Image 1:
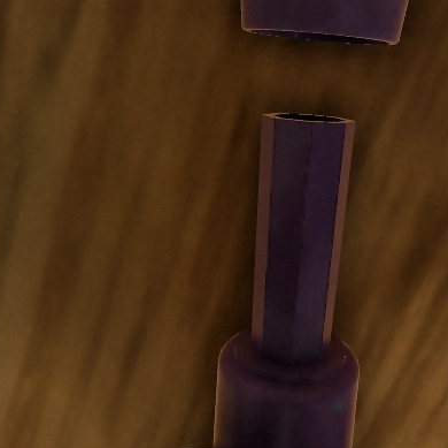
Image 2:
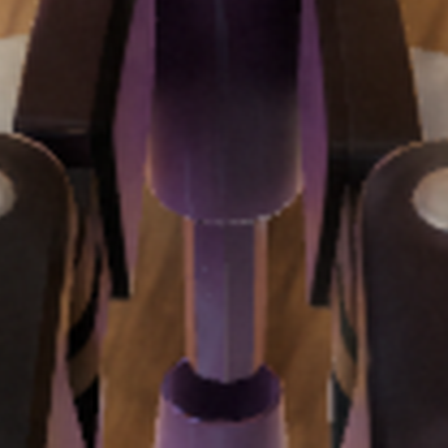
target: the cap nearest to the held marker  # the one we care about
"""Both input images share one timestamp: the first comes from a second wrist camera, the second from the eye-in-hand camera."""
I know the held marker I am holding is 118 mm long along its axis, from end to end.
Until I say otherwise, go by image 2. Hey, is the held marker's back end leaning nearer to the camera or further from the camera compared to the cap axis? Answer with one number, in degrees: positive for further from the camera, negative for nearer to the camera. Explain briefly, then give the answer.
If it were straight, the held marker would be seen about 48° from end-on
It's seen about 47° from end-on
Its back end leans 48 - 47 = 1° nearer to the camera, so its leading end points further from the camera
So: -1

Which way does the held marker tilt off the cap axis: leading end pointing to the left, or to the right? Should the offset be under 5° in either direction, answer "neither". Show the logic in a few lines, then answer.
Leading end at (225, 357)
30 mm back along its center line: (225, 155)
If it were straight, that would be at (230, 153)
The difference has a component of 5.4 px to the left
At about 9.54 px/mm, that's 5.4 / 9.54 = 0.6 mm
Its back end leans asin(0.6 / 30) = 1° that way, so its leading end points to the right
So: neither
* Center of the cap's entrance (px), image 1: (319, 37)
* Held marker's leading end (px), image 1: (308, 117)
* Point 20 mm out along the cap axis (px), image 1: (298, 237)
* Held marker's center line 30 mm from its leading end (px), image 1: (287, 381)
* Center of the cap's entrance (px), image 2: (221, 387)
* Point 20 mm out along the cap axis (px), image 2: (224, 266)
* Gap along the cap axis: 7.1 mm
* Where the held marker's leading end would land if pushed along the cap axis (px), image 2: (224, 398)
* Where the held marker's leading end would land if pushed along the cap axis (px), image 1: (317, 36)
